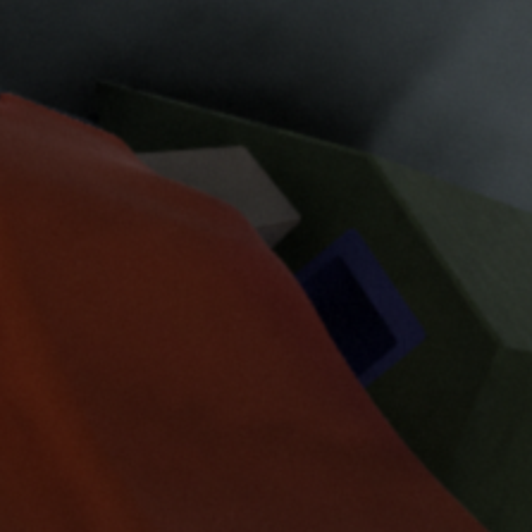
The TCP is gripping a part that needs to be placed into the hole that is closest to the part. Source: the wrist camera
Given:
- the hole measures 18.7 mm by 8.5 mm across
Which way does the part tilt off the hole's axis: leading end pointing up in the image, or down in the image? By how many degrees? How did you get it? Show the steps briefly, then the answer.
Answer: Leading end at [194, 256]
10 mm back along its center line: [136, 268]
If it were straight, that would be at [124, 241]
The difference has a component of 24.6 px down in the image
At about 14.13 px/mm, that's 24.6 / 14.13 = 1.7 mm
Its back end leans asin(1.7 / 10) = 10° that way, so its leading end points up in the image
=> Up, 10°

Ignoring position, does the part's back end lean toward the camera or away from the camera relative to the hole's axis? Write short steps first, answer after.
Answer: Leading end at [194, 256]
10 mm back along its center line: [136, 268]
If it were straight, that would be at [124, 241]
The difference has a component of 13.9 px toward the camera
At about 11.87 px/mm, that's 13.9 / 11.87 = 1.2 mm
Its back end leans asin(1.2 / 10) = 7° that way, so its leading end points away from the camera
=> Toward

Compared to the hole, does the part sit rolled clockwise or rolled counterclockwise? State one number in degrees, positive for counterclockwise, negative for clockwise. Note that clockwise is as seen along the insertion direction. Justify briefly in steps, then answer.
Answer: Across its leading end, its midline runs from [165, 219] to [223, 293]
Matched to the hole, that would run from [166, 218] to [222, 294]
So it's rolled about 2° counterclockwise
=> 2

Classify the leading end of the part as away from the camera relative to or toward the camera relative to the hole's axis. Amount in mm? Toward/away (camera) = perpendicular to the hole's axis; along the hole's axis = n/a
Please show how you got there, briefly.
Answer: Leading end at [194, 256], hole at [277, 373]
Gap along the axis ≈ 4.0 mm
Pushed straight in, it lands at [219, 261]
Its miss has a component of 73.7 px away from the camera
Scale that way ≈ 11.46 px/mm
Offset = 73.7 / 11.46 = 6.4 mm
=> Away, 6.4 mm
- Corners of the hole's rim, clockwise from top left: [162, 399], [339, 253], [400, 344], [215, 491]
